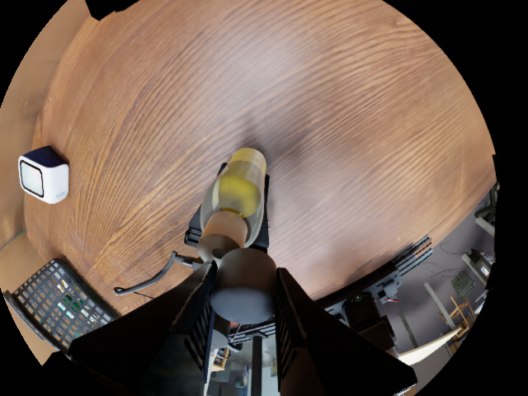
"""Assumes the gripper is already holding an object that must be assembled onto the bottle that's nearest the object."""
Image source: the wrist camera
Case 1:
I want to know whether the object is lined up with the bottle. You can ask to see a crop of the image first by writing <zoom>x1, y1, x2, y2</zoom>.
<zoom>180, 190, 330, 340</zoom>
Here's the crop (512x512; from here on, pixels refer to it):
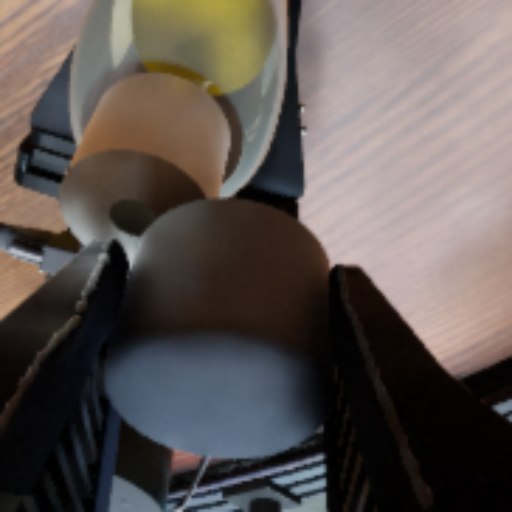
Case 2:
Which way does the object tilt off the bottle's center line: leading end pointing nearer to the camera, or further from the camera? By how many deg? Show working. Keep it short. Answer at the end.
Leading end at [232, 277]
20 mm back along its center line: [220, 369]
If it were straight, that would be at [220, 375]
The difference has a component of 5.4 px nearer to the camera
At about 3.99 px/mm, that's 5.4 / 3.99 = 1.4 mm
Its tail end leans asin(1.4 / 20) = 4° that way, so its leading end points further from the camera
Final answer: Further, 4°
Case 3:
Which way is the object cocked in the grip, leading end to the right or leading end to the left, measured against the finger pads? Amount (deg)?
0°
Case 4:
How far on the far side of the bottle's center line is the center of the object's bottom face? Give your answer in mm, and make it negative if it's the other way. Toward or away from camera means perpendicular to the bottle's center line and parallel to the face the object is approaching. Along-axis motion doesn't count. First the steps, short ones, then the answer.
Leading end at [232, 277], bottle at [133, 217]
Gap along the axis ≈ 4.4 mm
Pushed straight on, it lands at [234, 258]
Its miss has a component of 16.9 px further from the camera
Scale that way ≈ 4.28 px/mm
Offset = 16.9 / 4.28 = 3.9 mm
Final answer: 3.9
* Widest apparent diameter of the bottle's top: 159 px
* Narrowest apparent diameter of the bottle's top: 114 px
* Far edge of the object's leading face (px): [214, 339]
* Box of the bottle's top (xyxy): [58, 152, 211, 273]
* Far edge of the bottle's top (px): [125, 271]
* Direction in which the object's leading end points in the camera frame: [0.01, -0.35, 0.94]
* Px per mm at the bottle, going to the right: 6.1
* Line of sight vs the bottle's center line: 43°
